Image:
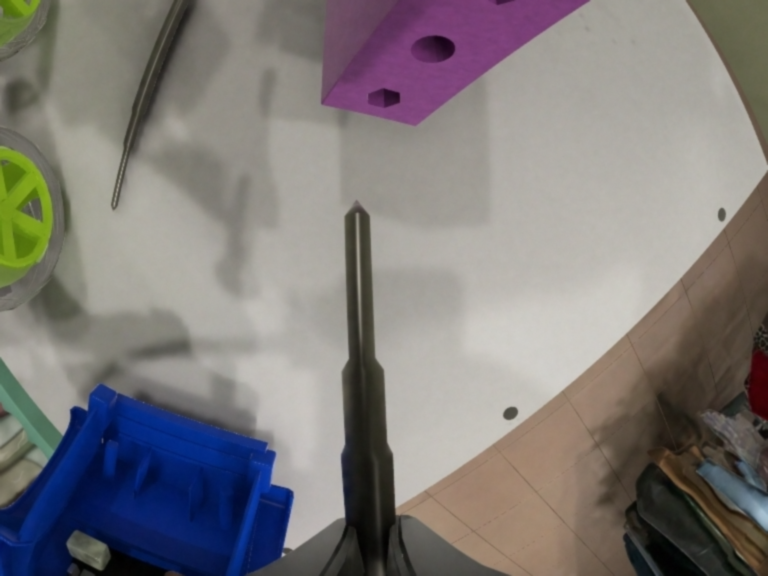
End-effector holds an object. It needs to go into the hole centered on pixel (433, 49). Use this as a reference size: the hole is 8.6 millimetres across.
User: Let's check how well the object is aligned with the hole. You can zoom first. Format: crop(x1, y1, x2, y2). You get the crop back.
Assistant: crop(160, 0, 580, 420)
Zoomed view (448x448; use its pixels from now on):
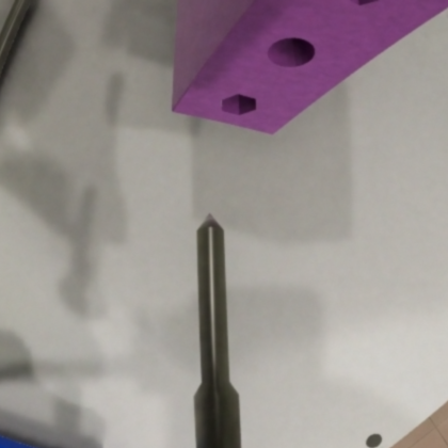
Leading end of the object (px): (209, 212)
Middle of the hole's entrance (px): (291, 53)
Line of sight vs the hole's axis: 50°
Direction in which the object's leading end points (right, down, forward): [-0.04, -0.99, 0.10]
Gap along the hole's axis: 29 mm
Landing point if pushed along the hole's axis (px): (208, 70)
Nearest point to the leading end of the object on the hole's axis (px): (306, 199)

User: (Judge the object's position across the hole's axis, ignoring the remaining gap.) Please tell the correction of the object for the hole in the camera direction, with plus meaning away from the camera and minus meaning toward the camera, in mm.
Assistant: -4 mm

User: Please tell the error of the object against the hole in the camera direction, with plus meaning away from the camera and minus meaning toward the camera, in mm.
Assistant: +4 mm

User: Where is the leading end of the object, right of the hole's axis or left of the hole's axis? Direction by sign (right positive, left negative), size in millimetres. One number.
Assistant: -15

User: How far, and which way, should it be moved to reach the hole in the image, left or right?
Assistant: 15 mm right
